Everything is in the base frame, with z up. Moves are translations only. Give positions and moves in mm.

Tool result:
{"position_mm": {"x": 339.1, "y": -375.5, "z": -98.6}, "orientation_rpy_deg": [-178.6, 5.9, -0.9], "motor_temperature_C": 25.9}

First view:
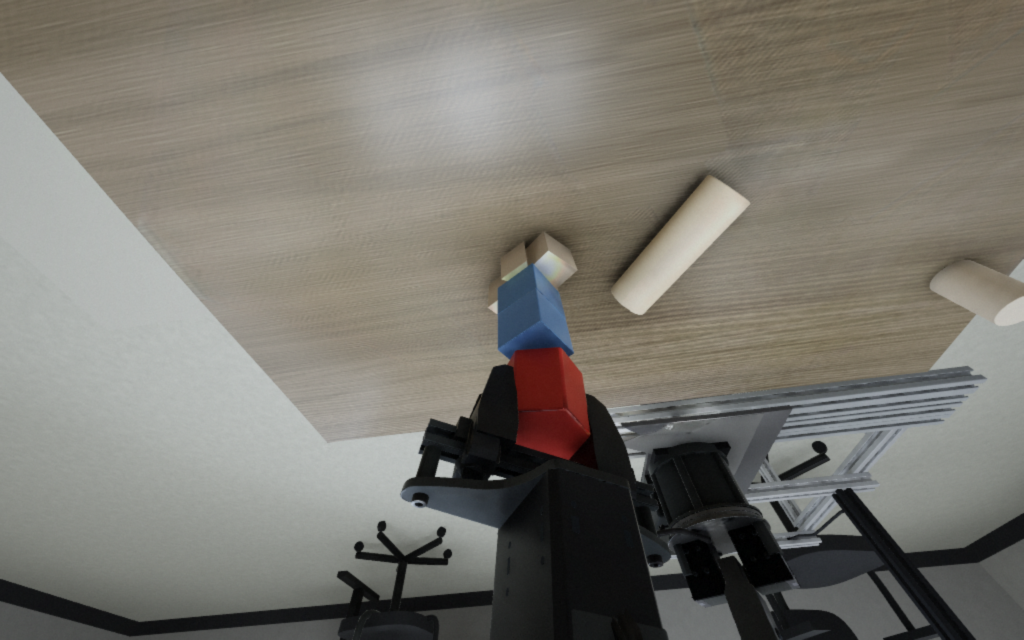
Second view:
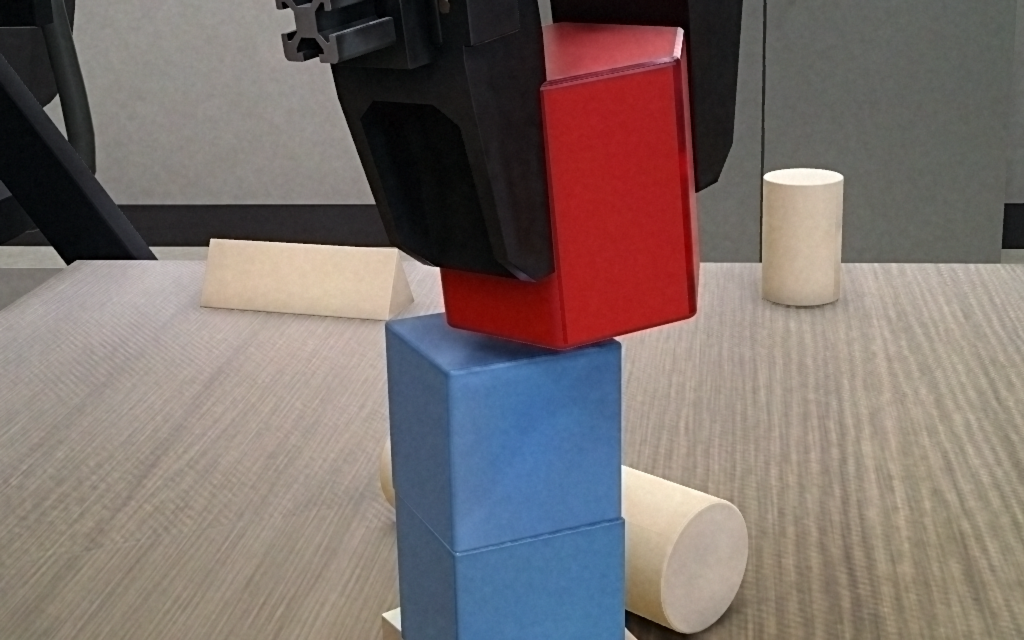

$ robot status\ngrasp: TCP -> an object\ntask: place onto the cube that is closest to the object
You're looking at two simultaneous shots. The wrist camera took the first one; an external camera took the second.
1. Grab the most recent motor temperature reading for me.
25.9 C
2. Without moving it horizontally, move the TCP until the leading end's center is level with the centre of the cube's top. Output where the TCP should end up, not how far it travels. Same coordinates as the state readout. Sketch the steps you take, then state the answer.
Now at {"x": 339.1, "y": -375.5, "z": -98.6}
Move by {"x": 0.0, "y": 0.0, "z": -5.6}
x: 339.1 + 0.0 = 339.1
y: -375.5 + 0.0 = -375.5
z: -98.6 - 5.6 = -104.2
So: {"x": 339.1, "y": -375.5, "z": -104.2}
